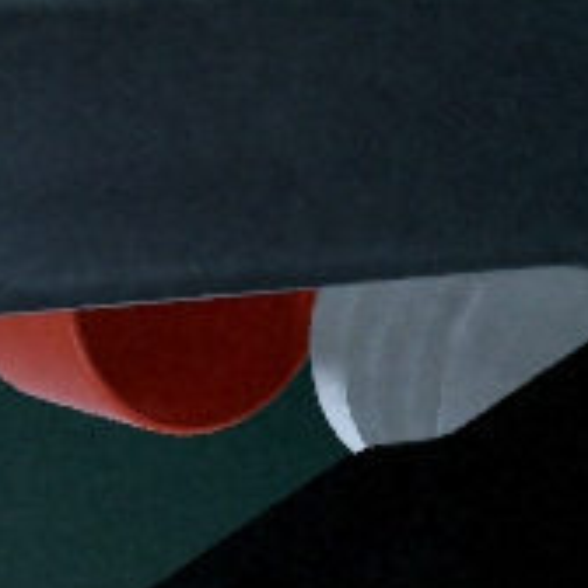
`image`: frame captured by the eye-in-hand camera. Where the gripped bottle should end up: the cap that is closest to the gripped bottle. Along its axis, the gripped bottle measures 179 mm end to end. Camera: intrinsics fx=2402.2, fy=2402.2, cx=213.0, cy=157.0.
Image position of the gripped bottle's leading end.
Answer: (424, 310)
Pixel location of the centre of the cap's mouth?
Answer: (209, 254)
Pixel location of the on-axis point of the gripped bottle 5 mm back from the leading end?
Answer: (466, 328)
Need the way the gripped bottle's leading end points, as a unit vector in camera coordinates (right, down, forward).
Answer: [-0.56, -0.21, 0.80]
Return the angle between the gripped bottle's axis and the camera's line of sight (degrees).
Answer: 42.7 degrees
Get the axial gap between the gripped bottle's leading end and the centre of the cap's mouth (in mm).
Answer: 15.3 mm
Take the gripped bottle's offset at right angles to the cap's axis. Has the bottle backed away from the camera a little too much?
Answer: Yes
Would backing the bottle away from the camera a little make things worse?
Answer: Yes
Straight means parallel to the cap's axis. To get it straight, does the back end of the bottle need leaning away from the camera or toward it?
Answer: Away from the camera
